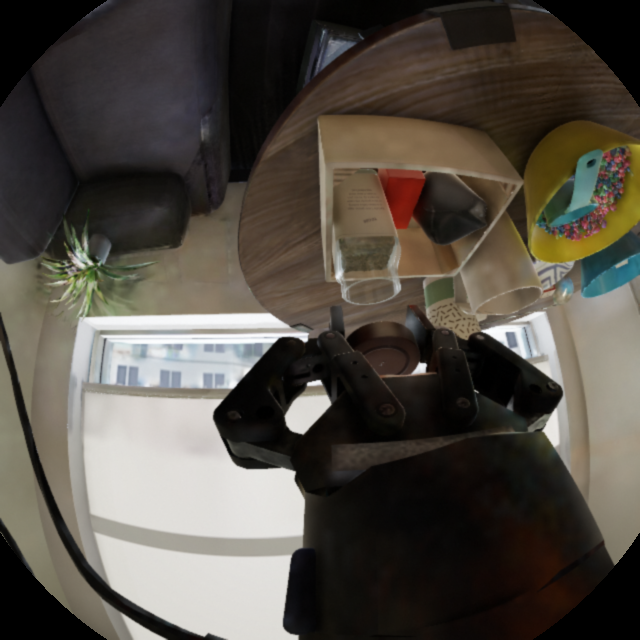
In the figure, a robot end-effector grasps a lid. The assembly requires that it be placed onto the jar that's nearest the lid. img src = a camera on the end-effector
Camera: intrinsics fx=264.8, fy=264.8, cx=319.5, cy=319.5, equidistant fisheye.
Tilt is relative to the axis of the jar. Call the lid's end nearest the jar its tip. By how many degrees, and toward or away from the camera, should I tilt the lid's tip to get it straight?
29.1 degrees, toward the camera.

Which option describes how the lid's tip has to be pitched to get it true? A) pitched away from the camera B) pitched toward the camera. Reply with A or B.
B

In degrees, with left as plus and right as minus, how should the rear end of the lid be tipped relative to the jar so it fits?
+2.3°

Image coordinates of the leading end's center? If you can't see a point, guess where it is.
(379, 349)

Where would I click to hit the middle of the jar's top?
(371, 292)

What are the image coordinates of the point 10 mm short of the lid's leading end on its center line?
(381, 361)

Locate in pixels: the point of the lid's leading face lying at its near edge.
(374, 321)

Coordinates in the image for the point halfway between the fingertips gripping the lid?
(373, 316)

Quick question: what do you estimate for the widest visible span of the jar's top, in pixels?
59 px

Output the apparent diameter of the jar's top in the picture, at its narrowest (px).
26 px

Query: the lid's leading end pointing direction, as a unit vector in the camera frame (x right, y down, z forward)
[0.02, -0.65, 0.76]

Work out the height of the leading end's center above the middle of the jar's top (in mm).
37 mm

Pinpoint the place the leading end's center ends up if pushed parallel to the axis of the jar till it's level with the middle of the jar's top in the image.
(370, 292)

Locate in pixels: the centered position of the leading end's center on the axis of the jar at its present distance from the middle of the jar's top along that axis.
(380, 348)

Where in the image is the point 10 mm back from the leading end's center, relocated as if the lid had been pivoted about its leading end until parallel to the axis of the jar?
(381, 365)
